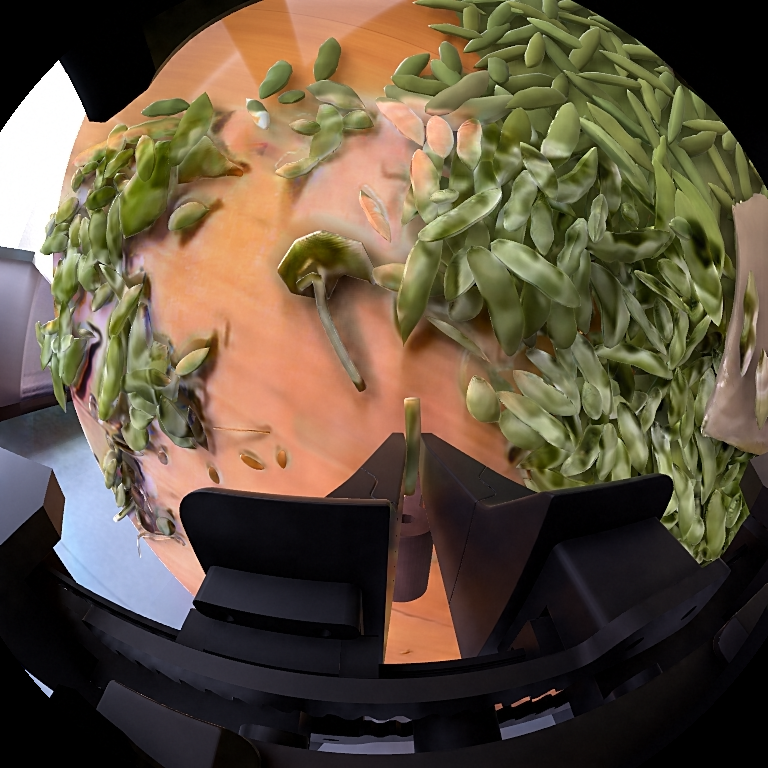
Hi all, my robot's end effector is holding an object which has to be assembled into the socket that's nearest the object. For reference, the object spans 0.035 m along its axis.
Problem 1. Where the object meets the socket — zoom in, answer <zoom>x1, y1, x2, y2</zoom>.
<zoom>330, 380, 480, 530</zoom>
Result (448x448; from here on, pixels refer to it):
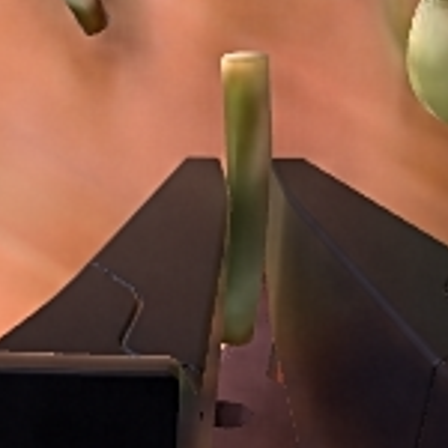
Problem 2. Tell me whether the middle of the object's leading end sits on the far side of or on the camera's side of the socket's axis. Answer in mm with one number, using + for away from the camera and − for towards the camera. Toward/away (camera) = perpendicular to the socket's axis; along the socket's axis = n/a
4.5
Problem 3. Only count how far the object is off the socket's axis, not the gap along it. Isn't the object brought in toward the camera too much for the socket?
No
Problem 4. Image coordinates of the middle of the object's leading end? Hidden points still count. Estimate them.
[233, 336]
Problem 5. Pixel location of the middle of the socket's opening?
[224, 414]
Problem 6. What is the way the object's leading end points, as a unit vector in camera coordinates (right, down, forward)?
[-0.02, 0.99, 0.16]
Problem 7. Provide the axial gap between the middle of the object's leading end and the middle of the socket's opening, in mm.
8.4
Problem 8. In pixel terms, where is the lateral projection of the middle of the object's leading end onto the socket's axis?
[229, 354]
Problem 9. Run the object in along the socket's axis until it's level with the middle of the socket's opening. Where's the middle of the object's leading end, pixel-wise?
[229, 395]
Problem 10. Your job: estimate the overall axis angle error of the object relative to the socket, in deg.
1
